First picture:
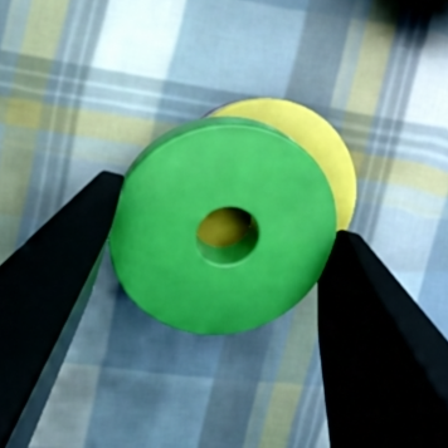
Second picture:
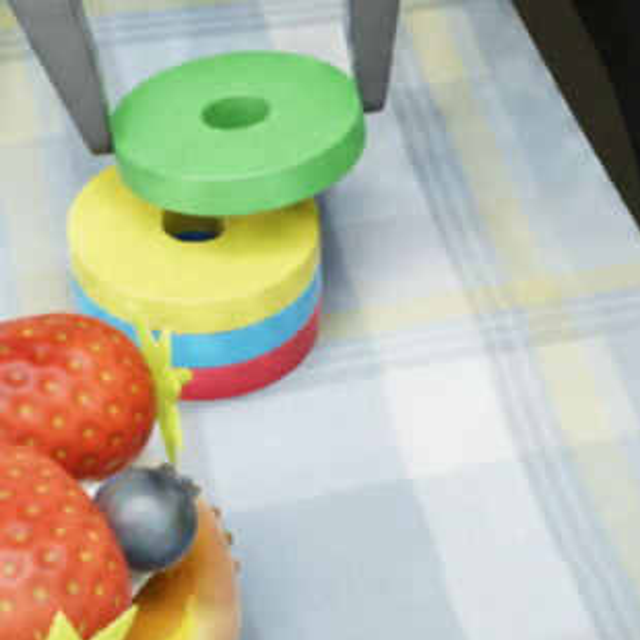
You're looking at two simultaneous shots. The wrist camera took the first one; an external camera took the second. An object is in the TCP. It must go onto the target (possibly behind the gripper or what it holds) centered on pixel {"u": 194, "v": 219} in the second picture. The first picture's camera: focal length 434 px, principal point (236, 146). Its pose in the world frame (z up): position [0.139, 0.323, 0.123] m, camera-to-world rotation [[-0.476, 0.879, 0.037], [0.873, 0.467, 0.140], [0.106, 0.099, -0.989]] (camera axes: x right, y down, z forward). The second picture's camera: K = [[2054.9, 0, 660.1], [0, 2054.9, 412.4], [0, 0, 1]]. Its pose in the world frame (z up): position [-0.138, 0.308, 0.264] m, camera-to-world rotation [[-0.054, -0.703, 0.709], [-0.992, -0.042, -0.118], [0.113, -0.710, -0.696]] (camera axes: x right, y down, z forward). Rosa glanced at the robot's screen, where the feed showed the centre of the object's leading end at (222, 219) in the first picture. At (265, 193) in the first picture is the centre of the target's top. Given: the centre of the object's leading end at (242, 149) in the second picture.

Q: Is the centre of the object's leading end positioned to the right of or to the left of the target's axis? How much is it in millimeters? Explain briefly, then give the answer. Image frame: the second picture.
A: Leading end at (242, 149), target at (194, 219)
Gap along the axis ≈ 10.1 mm
Pushed straight on, it lands at (244, 193)
Its miss has a component of 50.6 px to the right
Scale that way ≈ 5.7 px/mm
Offset = 50.6 / 5.7 = 8.9 mm
Answer: right, 8.9 mm

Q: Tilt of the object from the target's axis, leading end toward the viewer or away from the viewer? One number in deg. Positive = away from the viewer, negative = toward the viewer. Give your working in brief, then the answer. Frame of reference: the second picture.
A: If it were straight, the object would be seen about 52° from end-on
It's seen about 60° from end-on
Its tail end leans 60 - 52 = 8° away from the viewer, so its leading end points toward the viewer
Answer: -8

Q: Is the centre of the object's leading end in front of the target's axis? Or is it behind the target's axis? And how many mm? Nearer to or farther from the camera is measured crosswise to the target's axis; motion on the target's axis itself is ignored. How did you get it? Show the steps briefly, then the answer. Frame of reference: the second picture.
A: The second picture: leading end at (242, 149), target at (194, 219)
The first picture: leading end at (222, 219), target at (265, 193)
Let g be the gap along the axis, d the offset away from the second picture's camera, and s the offset to the right in the second picture
s ≈ 8.9 mm
In the second picture it looks 12.1 mm out along the axis: 0.77 g + 0.64 d - 0.01 s = 12.1
In the first picture it looks -10.3 mm across the axis (right is positive): -0.87 d - 0.49 s = -10.3
Solving: g = 10.2 mm, d = 6.8 mm
Answer: behind, 6.8 mm

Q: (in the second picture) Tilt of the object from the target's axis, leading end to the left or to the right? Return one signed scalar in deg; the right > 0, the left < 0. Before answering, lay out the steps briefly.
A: Leading end at (242, 149)
10 mm back along its center line: (233, 100)
If it were straight, that would be at (241, 103)
The difference has a component of 7.0 px to the left
At about 5.85 px/mm, that's 7.0 / 5.85 = 1.2 mm
Its tail end leans asin(1.2 / 10) = 7° that way, so its leading end points to the right
Answer: +7
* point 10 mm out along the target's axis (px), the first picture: (273, 203)
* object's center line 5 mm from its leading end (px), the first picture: (225, 230)
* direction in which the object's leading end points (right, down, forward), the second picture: [0.03, 0.78, 0.63]
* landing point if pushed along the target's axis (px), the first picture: (219, 208)

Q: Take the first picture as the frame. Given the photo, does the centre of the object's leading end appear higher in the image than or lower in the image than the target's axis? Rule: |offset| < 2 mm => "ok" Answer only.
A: lower

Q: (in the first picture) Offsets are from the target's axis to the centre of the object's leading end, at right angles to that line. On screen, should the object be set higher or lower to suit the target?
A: higher

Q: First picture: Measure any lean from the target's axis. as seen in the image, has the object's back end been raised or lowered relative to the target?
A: it's been lowered.
